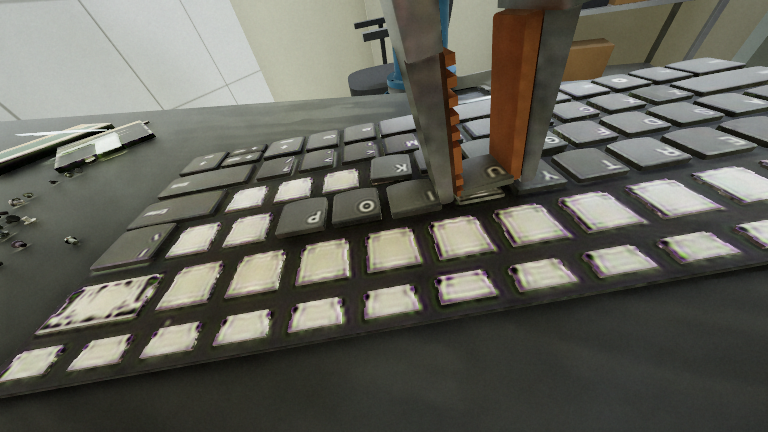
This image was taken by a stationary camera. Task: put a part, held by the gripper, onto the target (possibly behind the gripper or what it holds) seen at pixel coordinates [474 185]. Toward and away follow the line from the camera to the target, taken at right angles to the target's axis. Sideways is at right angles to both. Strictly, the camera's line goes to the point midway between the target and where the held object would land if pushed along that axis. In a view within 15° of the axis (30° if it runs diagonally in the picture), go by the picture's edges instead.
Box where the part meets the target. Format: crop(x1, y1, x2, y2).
crop(430, 140, 550, 260)
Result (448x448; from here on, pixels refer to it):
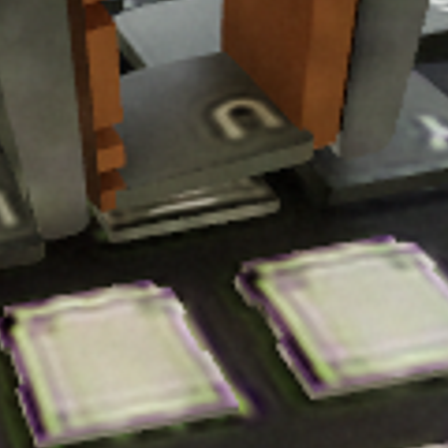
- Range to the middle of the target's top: 8.2 cm
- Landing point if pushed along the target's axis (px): (171, 168)

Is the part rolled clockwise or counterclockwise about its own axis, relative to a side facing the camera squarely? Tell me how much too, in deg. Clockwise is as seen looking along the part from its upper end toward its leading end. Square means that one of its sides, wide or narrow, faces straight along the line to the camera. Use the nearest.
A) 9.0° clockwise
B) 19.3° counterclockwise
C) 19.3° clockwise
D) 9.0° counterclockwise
B
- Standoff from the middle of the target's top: 3.7 mm
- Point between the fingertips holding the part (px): (174, 134)

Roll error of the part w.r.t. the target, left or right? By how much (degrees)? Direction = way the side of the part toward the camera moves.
2.4° left
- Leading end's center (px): (177, 132)
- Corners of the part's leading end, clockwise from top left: (61, 109), (233, 62), (315, 159), (113, 211)
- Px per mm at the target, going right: 12.3
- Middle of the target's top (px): (164, 169)

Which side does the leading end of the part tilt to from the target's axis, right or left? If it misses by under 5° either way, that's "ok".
Right
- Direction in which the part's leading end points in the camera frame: [0.28, 0.70, 0.66]
